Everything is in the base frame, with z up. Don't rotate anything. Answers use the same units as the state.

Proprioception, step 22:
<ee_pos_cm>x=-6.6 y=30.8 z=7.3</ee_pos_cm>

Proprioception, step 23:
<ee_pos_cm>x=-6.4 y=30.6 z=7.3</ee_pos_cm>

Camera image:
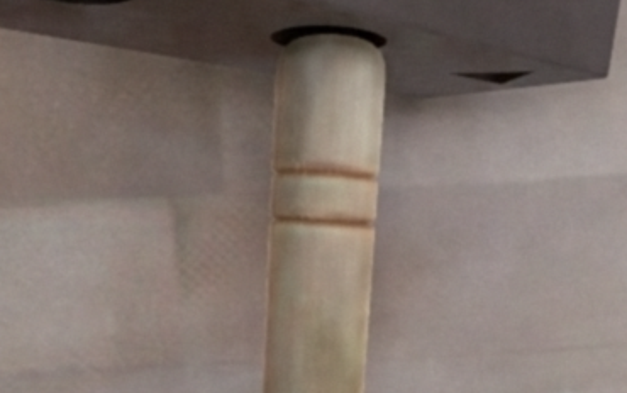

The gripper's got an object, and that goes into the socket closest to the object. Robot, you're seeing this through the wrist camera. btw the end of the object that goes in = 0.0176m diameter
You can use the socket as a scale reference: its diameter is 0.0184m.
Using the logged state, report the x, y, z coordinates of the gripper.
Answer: x=-6.4 y=30.6 z=7.3
